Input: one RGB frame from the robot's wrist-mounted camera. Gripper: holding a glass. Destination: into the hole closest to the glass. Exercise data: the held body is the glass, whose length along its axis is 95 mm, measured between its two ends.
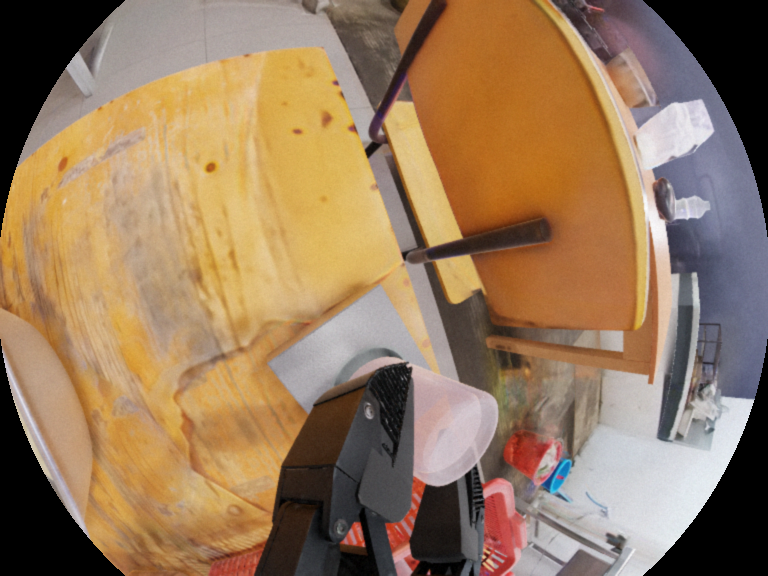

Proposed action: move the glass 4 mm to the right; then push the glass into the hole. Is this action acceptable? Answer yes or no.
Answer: No. Tilt the glass's back end 4° to the left and 3° toward the bottom of the picture, pivoting on its leading end. Then make that move, and guide it straight in.
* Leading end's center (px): x=378, y=395
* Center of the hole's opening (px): x=371, y=384
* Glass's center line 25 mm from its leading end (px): x=395, y=405
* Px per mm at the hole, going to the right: 1.1
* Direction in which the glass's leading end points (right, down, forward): [-0.47, 0.07, 0.88]
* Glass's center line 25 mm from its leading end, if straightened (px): x=393, y=407
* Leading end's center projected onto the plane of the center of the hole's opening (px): x=367, y=385
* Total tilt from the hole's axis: 5°
